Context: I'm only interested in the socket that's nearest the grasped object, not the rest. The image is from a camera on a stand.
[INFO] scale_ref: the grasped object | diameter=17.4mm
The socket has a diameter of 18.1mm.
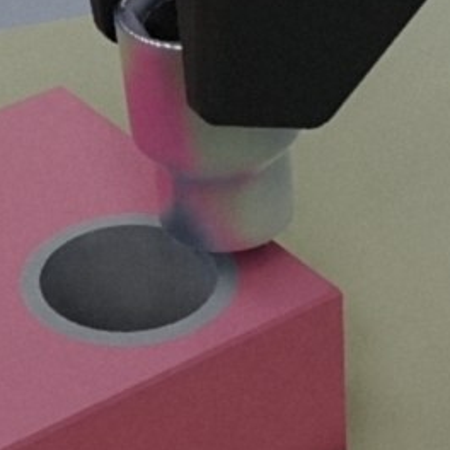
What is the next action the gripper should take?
Swing the grasped object's upper end 3 deg right, pivoting on its lower end. Move the grasped object 11 mm left and 6 mm closer to the camera. Then guide it straight in.
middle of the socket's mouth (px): (128, 276)
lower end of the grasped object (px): (227, 210)
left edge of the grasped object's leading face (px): (157, 216)
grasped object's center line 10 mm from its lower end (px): (217, 128)
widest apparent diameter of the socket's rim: 179 px
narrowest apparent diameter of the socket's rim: 107 px
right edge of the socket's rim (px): (217, 272)
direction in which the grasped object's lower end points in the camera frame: [0.15, 0.90, 0.40]
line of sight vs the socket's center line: 54 deg
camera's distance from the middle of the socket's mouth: 19.2 cm
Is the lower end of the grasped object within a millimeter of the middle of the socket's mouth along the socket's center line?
no
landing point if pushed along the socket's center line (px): (228, 239)
